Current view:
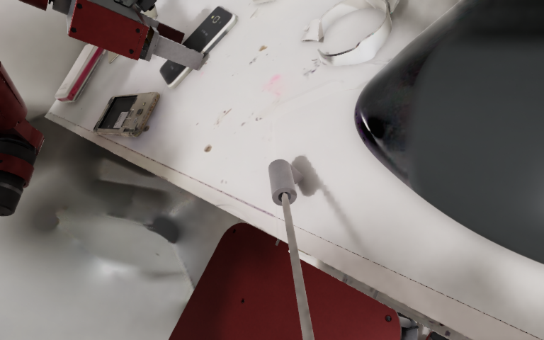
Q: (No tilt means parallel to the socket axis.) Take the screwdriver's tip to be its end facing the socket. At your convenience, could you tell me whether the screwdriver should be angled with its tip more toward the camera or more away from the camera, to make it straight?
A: Toward
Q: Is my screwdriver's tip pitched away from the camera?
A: Yes.
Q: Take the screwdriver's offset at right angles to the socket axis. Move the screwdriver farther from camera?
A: Yes
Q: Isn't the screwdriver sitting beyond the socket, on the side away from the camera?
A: No
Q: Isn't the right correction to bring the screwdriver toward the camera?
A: No
